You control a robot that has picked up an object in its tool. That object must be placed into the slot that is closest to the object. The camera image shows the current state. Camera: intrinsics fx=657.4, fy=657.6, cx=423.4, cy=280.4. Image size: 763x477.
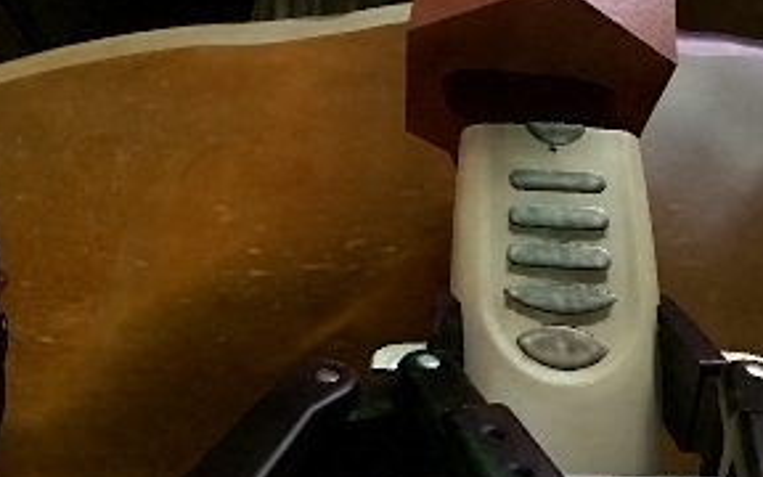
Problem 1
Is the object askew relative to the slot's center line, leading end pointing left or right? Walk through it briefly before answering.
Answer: Leading end at [545, 143]
50 mm back along its center line: [550, 311]
If it were straight, that would be at [534, 306]
The difference has a component of 16.9 px right
At about 4.09 px/mm, that's 16.9 / 4.09 = 4.1 mm
Its rear end leans asin(4.1 / 50) = 5° that way, so its leading end points left
So: left

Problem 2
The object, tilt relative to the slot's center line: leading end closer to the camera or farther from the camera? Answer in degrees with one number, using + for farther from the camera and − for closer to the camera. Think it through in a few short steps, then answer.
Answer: If it were straight, the object would be seen about 52° from end-on
It's seen about 56° from end-on
Its rear end leans 56 - 52 = 4° farther from the camera, so its leading end points closer to the camera
So: -4

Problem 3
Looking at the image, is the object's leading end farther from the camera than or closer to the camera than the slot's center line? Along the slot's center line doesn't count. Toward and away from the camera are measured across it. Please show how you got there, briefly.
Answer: Leading end at [545, 143], slot at [527, 102]
Gap along the axis ≈ 19.2 mm
Pushed straight in, it lands at [549, 91]
Its miss has a component of 12.2 px closer to the camera
Scale that way ≈ 2.35 px/mm
Offset = 12.2 / 2.35 = 5.2 mm
So: closer
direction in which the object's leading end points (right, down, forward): [0.04, -0.92, 0.39]
